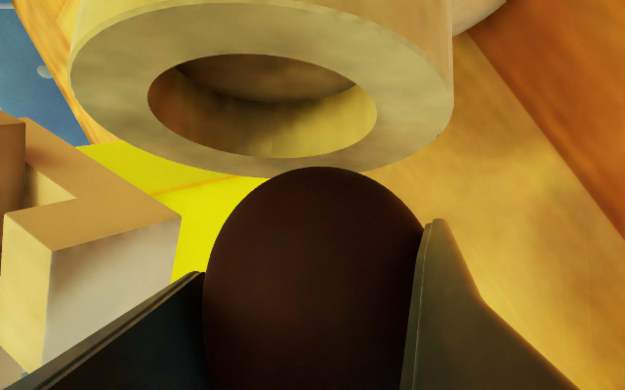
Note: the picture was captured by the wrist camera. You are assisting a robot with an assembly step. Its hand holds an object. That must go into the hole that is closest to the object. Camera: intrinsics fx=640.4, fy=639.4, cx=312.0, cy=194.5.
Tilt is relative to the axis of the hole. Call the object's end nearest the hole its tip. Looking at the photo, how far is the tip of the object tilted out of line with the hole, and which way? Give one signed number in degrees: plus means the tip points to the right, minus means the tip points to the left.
-11.7°
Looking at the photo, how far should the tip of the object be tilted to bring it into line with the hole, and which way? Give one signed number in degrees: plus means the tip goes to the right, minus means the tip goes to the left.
11.7°
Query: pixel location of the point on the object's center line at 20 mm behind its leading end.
(322, 288)
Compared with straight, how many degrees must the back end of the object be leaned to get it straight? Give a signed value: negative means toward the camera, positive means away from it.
-12.3°
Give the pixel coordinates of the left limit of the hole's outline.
(148, 106)
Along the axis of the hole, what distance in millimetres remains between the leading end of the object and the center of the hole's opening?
7.0 mm
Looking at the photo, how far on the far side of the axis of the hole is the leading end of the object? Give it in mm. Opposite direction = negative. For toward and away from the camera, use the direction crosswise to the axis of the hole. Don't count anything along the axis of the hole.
4.7
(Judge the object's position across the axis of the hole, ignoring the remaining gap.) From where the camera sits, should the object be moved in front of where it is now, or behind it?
in front
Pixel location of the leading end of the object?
(305, 168)
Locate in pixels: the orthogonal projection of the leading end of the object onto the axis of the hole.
(259, 154)
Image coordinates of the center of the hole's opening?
(263, 114)
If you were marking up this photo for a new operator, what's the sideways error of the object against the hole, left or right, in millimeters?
Right, 7.5 mm
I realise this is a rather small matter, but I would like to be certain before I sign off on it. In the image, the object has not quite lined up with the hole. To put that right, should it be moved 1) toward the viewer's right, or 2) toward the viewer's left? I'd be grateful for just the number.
2
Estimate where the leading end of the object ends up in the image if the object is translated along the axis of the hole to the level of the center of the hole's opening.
(307, 130)
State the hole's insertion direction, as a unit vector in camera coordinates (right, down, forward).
[0.05, -0.94, 0.33]
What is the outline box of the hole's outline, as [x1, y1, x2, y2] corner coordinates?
[147, 54, 376, 158]
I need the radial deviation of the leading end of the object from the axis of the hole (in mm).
8.9
